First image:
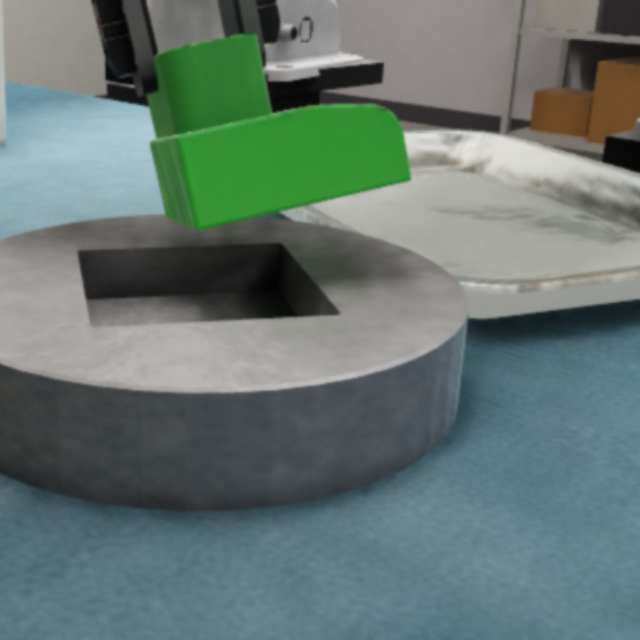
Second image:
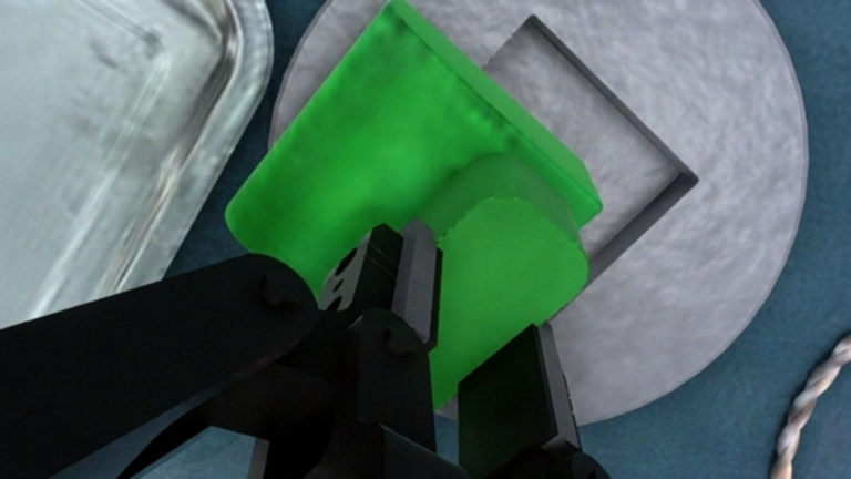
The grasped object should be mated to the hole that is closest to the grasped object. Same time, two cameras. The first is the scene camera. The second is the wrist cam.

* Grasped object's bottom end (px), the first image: (278, 201)
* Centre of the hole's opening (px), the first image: (198, 279)
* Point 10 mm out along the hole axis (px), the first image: (198, 247)
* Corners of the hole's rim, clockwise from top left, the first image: (77, 250), (281, 242), (342, 315), (90, 327)
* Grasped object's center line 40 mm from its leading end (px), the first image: (252, 70)
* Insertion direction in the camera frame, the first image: [-0.02, 0.93, 0.37]
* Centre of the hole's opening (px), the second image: (530, 187)
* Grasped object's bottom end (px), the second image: (409, 175)
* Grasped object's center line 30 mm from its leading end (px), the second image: (400, 228)
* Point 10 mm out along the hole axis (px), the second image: (534, 192)
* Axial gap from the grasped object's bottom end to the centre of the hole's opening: 18.2 mm
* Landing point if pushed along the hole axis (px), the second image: (415, 167)
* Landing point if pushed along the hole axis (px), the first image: (276, 257)
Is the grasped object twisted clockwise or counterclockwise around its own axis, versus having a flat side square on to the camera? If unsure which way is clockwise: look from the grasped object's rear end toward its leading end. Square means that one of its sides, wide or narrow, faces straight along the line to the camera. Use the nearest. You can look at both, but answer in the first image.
Counterclockwise
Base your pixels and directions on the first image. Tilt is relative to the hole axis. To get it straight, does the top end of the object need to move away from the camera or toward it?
Toward
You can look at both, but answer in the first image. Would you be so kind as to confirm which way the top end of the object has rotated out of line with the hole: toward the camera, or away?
Away
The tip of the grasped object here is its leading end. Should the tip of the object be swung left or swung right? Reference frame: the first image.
It should be swung left.
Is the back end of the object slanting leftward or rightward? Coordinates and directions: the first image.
It slants leftward.
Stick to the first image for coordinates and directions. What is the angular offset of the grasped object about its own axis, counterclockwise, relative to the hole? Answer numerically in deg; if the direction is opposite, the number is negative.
1
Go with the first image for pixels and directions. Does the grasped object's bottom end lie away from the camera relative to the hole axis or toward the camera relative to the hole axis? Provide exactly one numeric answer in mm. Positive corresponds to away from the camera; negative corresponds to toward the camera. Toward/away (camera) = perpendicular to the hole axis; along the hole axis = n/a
24.2
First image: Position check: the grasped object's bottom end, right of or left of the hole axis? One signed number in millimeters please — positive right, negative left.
23.7
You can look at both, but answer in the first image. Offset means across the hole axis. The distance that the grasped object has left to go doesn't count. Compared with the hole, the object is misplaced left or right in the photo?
Right
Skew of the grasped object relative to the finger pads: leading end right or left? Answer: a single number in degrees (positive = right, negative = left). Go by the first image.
0
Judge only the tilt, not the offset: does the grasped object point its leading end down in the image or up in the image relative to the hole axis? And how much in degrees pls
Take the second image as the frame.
Up, 16 deg
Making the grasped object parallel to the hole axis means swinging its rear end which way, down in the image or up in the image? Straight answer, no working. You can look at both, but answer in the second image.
Up
